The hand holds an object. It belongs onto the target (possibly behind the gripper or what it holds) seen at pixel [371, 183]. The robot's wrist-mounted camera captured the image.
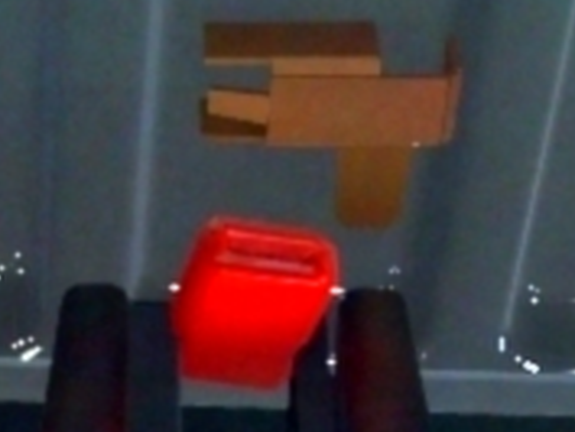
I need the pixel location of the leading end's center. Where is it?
[245, 276]

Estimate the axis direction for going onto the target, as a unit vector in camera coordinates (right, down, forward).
[-0.04, -0.61, 0.80]

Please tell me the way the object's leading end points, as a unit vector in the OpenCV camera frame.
[0.00, -0.74, 0.67]

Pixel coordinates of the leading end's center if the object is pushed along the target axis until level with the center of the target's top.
[236, 162]

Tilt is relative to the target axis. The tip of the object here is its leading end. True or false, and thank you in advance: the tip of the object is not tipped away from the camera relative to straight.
True

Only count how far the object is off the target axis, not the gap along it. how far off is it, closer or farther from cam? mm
closer, 3 mm

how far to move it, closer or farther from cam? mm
farther, 3 mm

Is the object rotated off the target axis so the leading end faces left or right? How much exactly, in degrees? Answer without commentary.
3° right
